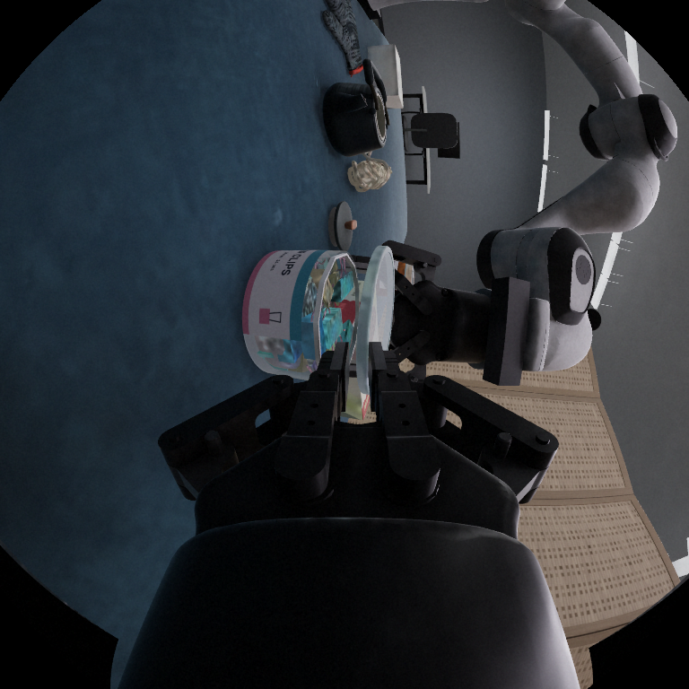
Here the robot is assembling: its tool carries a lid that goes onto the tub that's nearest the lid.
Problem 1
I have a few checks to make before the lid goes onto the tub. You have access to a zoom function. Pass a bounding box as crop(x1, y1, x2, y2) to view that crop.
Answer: crop(250, 170, 470, 390)
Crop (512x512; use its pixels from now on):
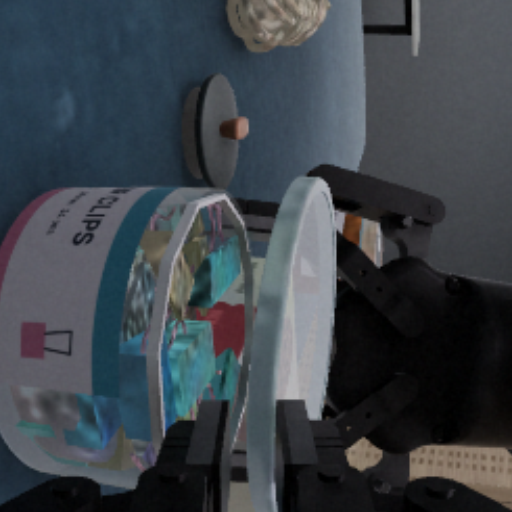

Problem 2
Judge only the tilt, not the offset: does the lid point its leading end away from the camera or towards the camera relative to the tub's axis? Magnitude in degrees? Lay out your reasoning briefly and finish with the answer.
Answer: If it were straight, the lid would be seen about 79° from end-on
It's seen about 80° from end-on
Its rear end leans 80 - 79 = 1° away from the camera, so its leading end points towards the camera
Final answer: Towards, 1°

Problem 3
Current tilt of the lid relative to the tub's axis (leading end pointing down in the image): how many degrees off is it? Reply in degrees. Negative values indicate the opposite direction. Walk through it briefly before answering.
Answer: Leading end at (291,349)
10 mm back along its center line: (324,353)
If it were straight, that would be at (324,352)
The difference has a component of 0.9 px down in the image
At about 3.39 px/mm, that's 0.9 / 3.39 = 0.3 mm
Its rear end leans asin(0.3 / 10) = 2° that way, so its leading end points up in the image
Final answer: -2

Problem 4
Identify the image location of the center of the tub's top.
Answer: (216,345)

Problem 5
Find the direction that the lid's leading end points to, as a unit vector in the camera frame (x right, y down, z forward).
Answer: [-0.96, -0.13, 0.27]

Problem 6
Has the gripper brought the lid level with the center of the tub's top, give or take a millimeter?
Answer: No

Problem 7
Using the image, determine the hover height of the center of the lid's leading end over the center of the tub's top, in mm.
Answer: 24.8 mm

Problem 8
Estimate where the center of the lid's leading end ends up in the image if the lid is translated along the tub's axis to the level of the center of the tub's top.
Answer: (211,342)
